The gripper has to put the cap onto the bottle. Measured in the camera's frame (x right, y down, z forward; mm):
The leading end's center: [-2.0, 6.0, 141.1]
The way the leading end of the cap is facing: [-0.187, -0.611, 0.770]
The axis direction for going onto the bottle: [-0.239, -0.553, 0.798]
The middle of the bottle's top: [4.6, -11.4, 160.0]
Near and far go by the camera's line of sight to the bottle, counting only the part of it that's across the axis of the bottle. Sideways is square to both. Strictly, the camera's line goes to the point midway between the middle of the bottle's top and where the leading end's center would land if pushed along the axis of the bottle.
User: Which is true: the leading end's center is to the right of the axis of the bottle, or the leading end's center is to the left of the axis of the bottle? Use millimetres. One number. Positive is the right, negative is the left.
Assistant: -12.9
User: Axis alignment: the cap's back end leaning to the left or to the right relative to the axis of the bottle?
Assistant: left
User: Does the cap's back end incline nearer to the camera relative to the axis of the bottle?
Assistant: no
